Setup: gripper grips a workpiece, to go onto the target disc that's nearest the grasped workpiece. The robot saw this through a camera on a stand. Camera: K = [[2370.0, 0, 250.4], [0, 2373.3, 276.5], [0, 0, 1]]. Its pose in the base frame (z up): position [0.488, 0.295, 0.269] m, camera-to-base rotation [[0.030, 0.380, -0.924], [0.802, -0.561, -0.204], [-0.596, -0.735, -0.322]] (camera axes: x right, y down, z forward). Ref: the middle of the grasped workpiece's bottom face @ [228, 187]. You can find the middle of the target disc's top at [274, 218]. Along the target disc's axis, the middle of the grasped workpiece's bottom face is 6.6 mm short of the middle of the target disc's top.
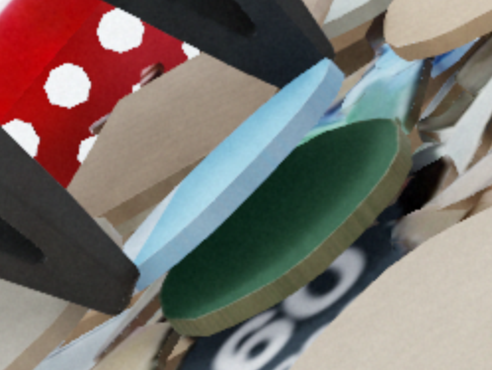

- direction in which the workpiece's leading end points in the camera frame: [0.69, 0.71, 0.15]
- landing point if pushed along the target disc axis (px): [251, 215]
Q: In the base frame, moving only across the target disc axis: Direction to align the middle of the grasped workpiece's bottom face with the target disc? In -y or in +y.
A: +y
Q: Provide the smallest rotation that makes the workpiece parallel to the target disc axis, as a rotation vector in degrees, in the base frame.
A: [-7, 8, 0]
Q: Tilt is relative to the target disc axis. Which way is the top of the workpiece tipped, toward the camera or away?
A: away
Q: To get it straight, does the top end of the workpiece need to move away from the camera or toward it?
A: Toward
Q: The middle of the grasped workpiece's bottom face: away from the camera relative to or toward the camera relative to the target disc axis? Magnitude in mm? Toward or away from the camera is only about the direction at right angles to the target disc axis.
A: away, 9.1 mm
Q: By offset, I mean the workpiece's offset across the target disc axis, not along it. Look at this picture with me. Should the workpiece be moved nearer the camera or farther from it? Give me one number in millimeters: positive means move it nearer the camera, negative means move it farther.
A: +9.1 mm
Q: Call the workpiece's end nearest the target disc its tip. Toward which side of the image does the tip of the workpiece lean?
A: Right
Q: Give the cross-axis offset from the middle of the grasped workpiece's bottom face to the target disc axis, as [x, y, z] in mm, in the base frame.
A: [8.3, 4.6, 0.0]
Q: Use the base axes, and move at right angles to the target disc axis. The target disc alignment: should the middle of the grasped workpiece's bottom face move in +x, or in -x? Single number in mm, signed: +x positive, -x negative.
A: 8.3
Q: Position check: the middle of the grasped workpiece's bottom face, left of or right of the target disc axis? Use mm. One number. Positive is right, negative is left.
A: -2.8
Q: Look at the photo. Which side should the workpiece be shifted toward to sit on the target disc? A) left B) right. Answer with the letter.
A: B
